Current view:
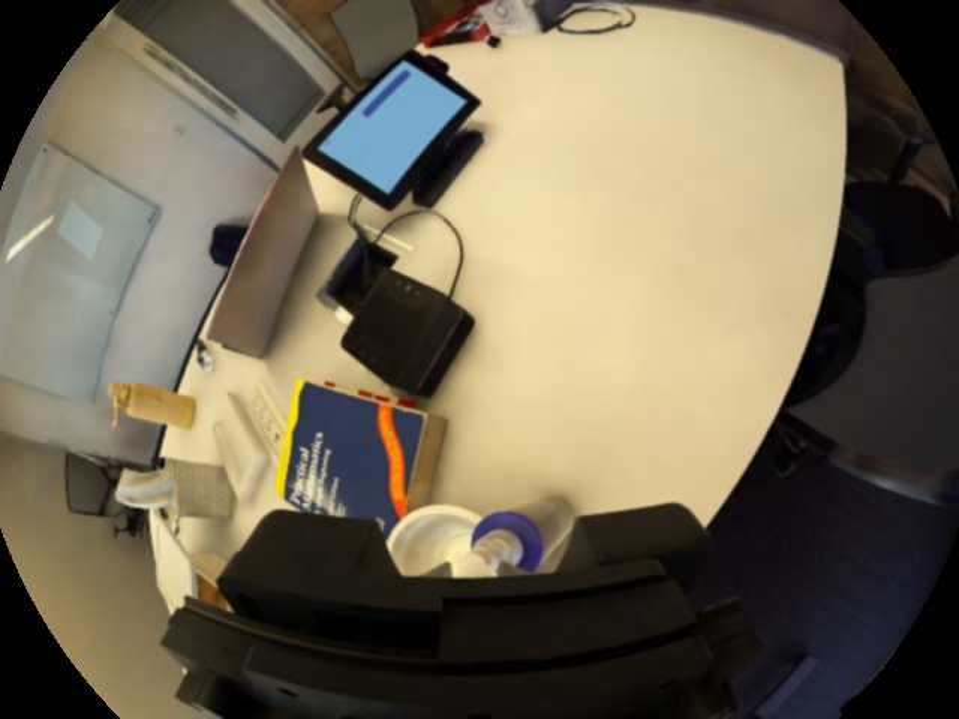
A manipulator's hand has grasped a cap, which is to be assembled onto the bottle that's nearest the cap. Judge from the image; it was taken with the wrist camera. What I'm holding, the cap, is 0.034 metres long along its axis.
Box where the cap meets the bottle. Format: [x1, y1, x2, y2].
[420, 490, 570, 640]
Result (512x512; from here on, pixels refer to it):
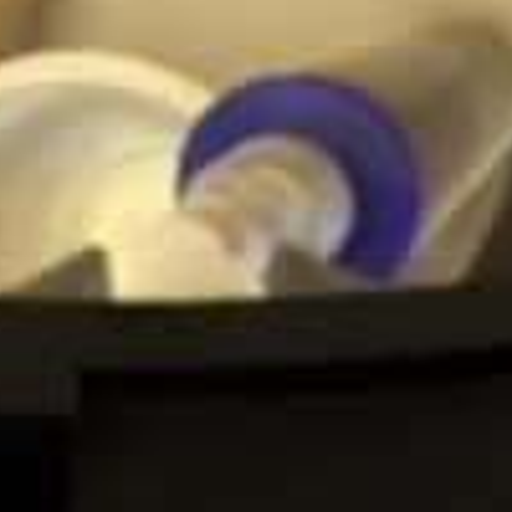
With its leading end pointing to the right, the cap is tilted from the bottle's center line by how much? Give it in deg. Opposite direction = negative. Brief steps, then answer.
Leading end at (192, 318)
10 mm back along its center line: (192, 331)
If it were straight, that would be at (161, 339)
The difference has a component of 28.2 px to the right
At about 6.84 px/mm, that's 28.2 / 6.84 = 4.1 mm
Its rear end leans asin(4.1 / 10) = 24° that way, so its leading end points to the left
Answer: -24
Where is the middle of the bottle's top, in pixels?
(180, 266)
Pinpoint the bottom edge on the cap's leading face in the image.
(192, 389)
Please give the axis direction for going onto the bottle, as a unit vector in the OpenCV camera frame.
[0.40, 0.27, 0.87]
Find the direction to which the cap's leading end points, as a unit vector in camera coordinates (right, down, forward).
[-0.01, 0.43, 0.90]
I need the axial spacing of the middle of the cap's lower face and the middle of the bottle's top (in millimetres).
17.5
